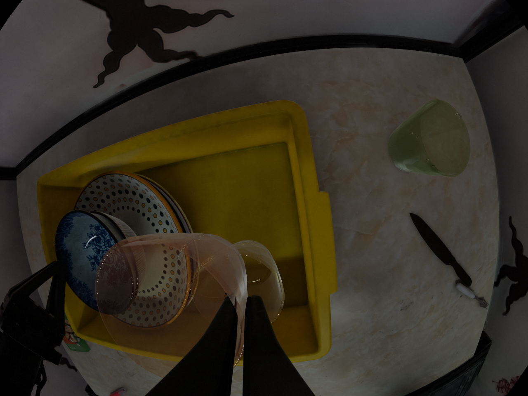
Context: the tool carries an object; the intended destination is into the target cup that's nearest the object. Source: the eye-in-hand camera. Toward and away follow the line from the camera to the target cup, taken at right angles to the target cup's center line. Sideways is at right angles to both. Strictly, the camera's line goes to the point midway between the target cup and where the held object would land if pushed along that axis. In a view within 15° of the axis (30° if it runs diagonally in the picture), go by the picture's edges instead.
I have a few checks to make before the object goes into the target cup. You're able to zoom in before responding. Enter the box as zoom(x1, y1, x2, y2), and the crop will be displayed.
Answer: zoom(90, 136, 350, 396)
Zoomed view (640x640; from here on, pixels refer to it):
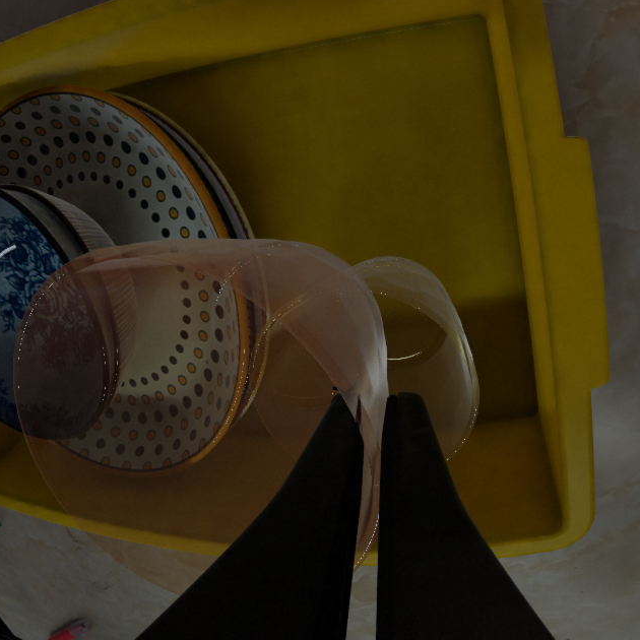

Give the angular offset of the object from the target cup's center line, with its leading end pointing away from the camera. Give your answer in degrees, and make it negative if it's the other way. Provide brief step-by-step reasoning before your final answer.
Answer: If it were straight, the object would be seen about 28° from end-on
It's seen about 25° from end-on
Its tail end leans 28 - 25 = 3° closer to the camera, so its leading end points farther from the camera
So: 3

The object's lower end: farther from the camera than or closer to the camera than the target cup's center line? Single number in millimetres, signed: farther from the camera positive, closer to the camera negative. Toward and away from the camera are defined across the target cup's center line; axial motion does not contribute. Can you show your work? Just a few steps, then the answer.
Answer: Leading end at (295, 328), target cup at (360, 396)
Gap along the axis ≈ 2.4 mm
Pushed straight in, it lands at (297, 326)
Its miss has a component of 29.3 px closer to the camera
Scale that way ≈ 2.43 px/mm
Offset = 29.3 / 2.43 = 12.1 mm
So: -12.1
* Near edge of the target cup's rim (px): (414, 307)
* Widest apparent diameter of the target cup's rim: 223 px
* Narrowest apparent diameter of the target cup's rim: 186 px
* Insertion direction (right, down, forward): [0.06, -0.04, 1.00]
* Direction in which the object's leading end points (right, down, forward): [0.04, 0.02, 1.00]
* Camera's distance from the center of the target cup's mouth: 19.5 cm
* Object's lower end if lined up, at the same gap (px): (358, 399)
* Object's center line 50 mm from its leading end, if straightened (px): (239, 394)
